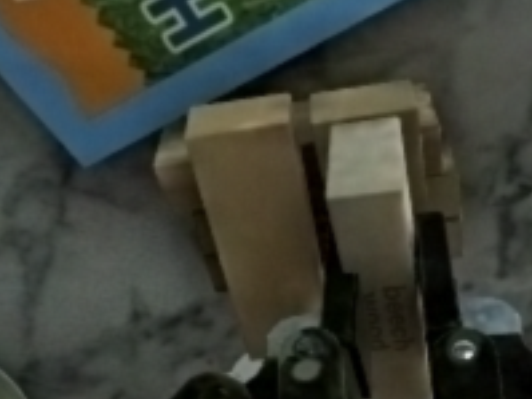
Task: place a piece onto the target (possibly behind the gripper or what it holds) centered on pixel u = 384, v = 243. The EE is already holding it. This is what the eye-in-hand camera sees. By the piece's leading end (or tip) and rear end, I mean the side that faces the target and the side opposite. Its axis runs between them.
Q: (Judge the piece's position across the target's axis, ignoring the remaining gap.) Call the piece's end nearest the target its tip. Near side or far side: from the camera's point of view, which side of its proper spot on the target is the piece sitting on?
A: Near side

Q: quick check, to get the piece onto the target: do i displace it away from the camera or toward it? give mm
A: away from the camera, 4 mm

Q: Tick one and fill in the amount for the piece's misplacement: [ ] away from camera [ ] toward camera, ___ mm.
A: Toward camera, 4 mm

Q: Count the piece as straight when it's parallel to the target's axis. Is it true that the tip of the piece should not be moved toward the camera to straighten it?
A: Yes

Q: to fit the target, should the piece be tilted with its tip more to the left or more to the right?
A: left

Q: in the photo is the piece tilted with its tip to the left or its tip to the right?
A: right

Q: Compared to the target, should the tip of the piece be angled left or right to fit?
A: Left.
